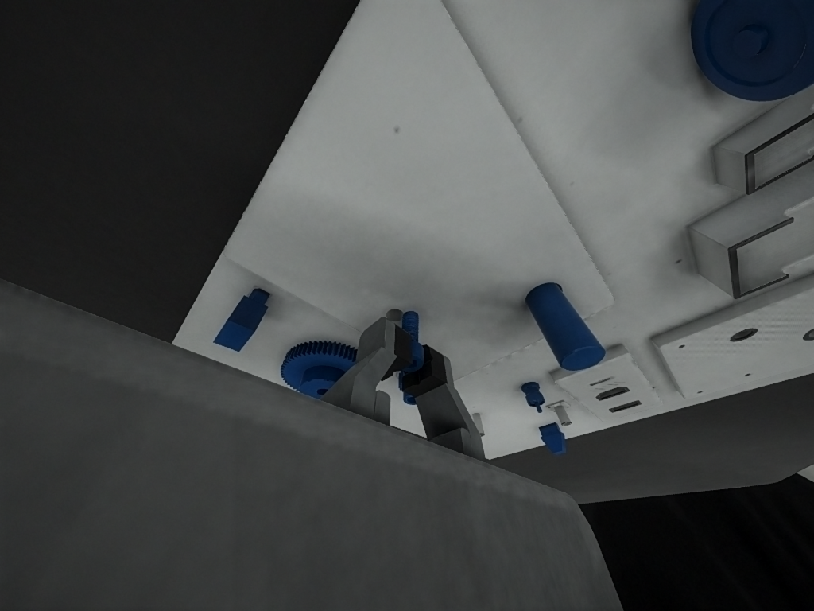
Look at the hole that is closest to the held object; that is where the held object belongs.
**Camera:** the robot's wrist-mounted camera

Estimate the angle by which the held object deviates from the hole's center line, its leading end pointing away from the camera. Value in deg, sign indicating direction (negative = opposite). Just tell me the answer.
1
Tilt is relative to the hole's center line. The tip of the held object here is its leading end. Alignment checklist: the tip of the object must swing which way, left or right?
left
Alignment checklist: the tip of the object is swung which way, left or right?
right
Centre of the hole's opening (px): (395, 315)
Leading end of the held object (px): (410, 316)
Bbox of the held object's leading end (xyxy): [402, 310, 418, 321]
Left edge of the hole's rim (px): (386, 315)
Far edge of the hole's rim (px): (395, 321)
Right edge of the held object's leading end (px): (418, 316)
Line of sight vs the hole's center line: 46 degrees
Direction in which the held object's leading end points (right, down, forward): [0.04, -0.68, 0.73]
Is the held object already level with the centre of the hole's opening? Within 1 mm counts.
Yes
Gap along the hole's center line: 0.9 mm
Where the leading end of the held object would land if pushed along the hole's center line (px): (410, 315)
